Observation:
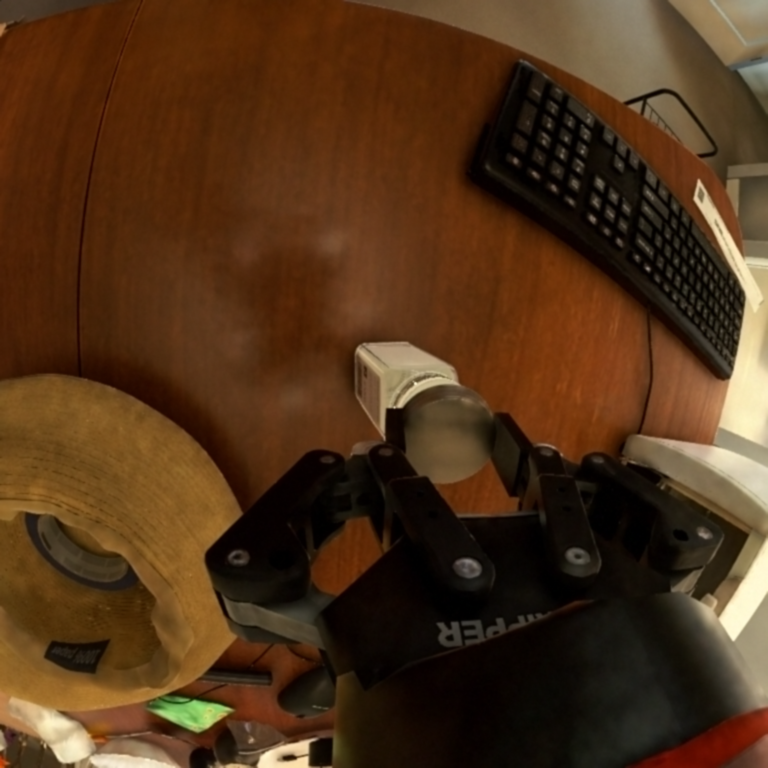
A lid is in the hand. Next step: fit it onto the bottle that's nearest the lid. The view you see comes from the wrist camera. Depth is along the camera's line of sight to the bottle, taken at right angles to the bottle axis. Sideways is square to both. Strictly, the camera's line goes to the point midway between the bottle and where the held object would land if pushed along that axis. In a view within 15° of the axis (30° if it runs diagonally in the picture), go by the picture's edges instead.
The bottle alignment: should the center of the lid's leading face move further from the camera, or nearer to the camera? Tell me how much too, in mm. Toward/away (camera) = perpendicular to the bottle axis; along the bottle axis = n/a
further, 0.9 mm
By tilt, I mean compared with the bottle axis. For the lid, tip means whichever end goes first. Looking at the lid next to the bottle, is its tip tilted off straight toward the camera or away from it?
Its tip is tilted off away from the camera.
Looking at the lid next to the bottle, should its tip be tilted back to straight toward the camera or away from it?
Its tip should be tilted back toward the camera.
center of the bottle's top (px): (437, 420)
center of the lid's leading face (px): (444, 430)
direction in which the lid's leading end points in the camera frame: [-0.01, -0.36, 0.93]
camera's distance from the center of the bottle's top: 18.7 cm
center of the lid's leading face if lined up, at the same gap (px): (447, 428)
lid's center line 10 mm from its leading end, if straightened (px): (453, 438)
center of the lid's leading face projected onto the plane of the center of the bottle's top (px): (434, 421)
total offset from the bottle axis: 1.7 mm
